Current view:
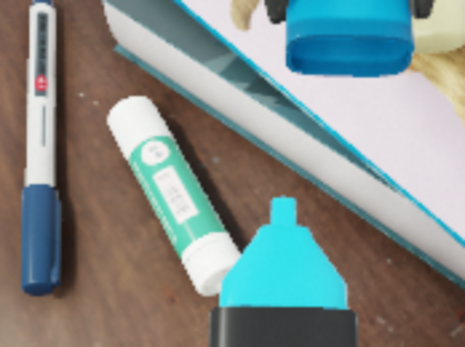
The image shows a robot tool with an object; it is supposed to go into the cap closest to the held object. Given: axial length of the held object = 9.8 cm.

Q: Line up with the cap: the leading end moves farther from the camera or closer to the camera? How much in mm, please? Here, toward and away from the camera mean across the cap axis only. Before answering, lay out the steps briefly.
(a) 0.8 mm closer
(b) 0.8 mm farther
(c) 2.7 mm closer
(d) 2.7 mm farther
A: Leading end at (283, 196), cap at (349, 56)
Gap along the axis ≈ 31.4 mm
Pushed straight in, it lands at (282, 68)
Its miss has a component of 8.2 px farther from the camera
Scale that way ≈ 3.02 px/mm
Offset = 8.2 / 3.02 = 2.7 mm
Answer: c
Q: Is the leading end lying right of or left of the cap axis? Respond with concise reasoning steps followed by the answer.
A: Leading end at (283, 196), cap at (349, 56)
Gap along the axis ≈ 31.4 mm
Pushed straight in, it lands at (282, 68)
Its miss has a component of 67.2 px left
Scale that way ≈ 4.72 px/mm
Offset = 67.2 / 4.72 = 14.2 mm
Answer: Left
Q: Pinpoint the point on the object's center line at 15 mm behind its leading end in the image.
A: (283, 266)
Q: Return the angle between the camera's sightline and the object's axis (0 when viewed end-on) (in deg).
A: 62
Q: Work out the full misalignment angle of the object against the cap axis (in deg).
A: 1
